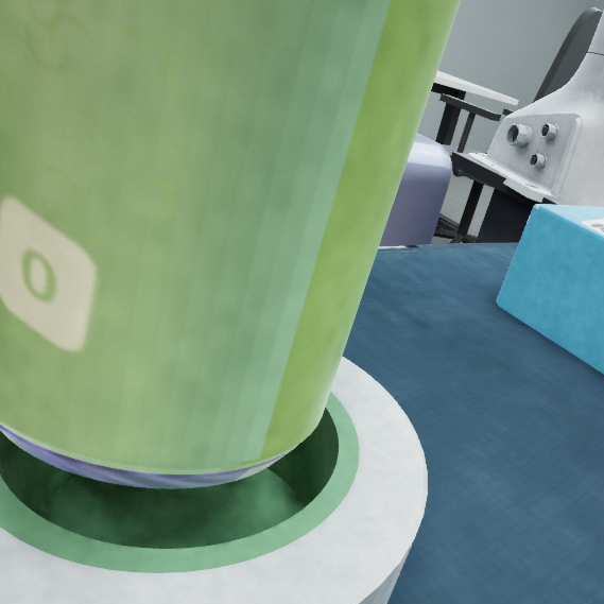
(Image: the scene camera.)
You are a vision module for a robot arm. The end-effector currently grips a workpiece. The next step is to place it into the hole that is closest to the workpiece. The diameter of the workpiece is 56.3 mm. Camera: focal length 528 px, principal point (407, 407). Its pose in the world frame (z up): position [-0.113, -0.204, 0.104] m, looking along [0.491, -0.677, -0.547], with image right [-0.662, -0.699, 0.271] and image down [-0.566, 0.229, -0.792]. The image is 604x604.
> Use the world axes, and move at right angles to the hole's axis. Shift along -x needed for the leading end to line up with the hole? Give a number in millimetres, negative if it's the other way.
2.0
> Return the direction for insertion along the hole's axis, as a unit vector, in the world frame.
[0.00, 0.00, -1.00]
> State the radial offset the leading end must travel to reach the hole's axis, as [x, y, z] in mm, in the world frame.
[-2.0, -4.4, 0.0]
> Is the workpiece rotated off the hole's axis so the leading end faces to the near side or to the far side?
near side
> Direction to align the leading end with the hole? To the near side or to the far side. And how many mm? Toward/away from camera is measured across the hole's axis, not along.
0.1 mm to the far side
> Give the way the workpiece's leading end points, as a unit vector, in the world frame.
[-0.04, 0.15, -0.99]
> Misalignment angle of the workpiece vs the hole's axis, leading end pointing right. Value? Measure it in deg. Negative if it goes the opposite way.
-7
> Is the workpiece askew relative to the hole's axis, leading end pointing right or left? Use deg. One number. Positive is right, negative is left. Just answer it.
-7
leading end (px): (159, 401)
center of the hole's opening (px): (187, 424)
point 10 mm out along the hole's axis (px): (189, 381)
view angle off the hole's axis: 51 deg
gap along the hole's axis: 5.2 mm
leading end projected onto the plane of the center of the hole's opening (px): (158, 424)
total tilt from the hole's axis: 9 deg
